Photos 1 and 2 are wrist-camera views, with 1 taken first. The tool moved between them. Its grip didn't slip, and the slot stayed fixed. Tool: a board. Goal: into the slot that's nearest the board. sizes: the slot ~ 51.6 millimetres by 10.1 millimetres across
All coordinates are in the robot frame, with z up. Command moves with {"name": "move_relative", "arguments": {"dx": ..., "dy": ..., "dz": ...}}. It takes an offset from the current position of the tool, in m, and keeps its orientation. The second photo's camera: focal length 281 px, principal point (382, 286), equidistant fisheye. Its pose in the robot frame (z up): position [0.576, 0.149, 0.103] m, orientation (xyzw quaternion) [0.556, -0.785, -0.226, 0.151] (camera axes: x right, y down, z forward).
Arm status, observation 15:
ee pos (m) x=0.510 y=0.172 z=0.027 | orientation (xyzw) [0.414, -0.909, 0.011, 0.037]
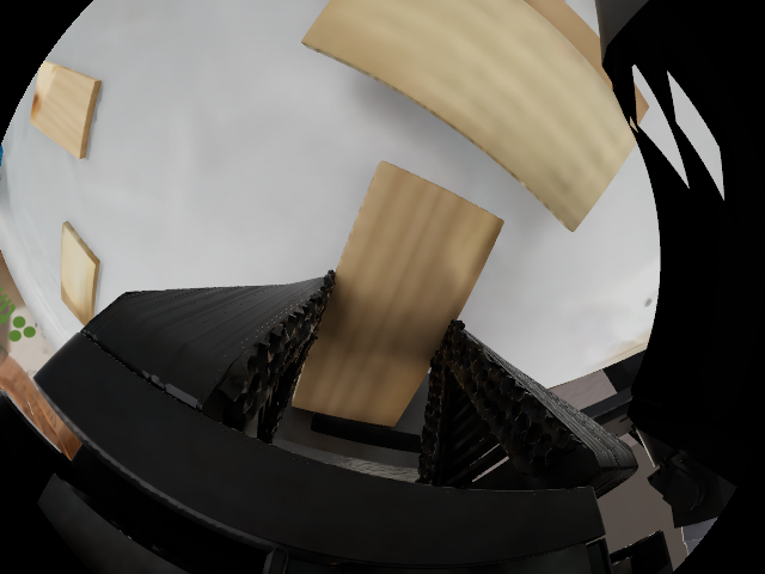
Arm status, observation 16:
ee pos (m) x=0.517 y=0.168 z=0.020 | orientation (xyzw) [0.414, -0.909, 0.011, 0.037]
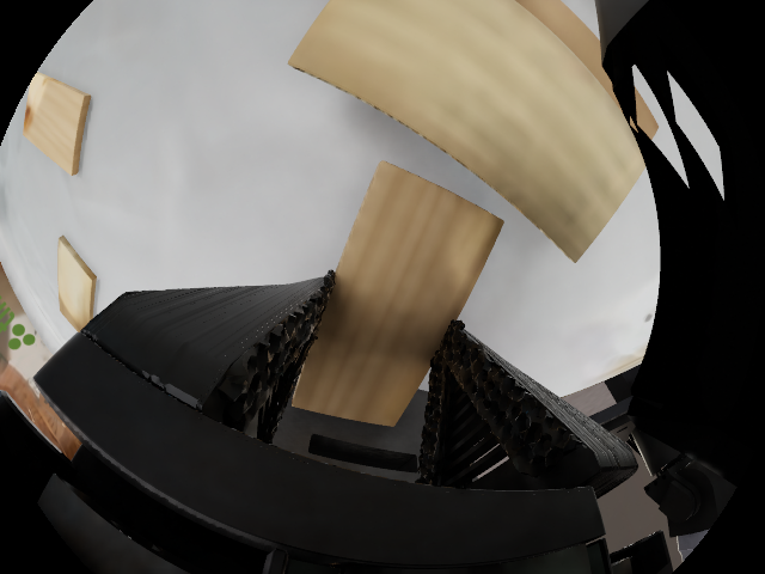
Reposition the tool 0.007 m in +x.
{"name": "move_relative", "arguments": {"dx": 0.007, "dy": 0.000, "dz": 0.000}}
